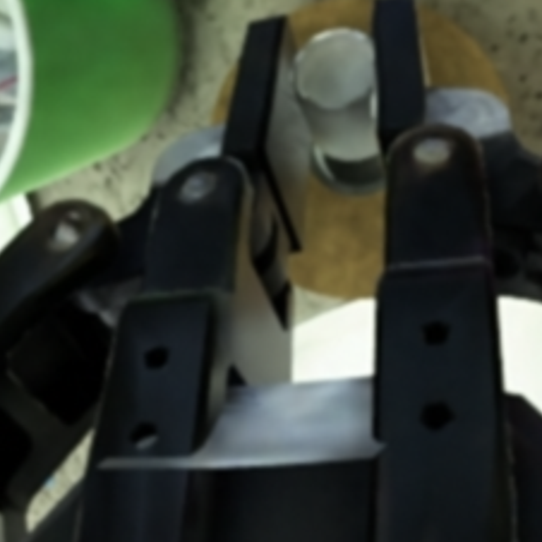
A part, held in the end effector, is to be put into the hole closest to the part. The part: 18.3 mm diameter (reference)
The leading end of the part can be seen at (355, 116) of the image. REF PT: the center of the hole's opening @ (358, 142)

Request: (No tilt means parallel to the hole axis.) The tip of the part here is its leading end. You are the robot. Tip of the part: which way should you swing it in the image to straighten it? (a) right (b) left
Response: b

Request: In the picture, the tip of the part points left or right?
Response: right

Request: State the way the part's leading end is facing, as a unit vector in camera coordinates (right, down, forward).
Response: [0.18, 0.43, 0.89]

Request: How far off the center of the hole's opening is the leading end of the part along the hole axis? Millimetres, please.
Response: Unclear from nearly end-on: about 25 to 43 mm. A side view would help.

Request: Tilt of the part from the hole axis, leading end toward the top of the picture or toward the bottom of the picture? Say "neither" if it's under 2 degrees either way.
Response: Down

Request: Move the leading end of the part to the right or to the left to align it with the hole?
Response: Left
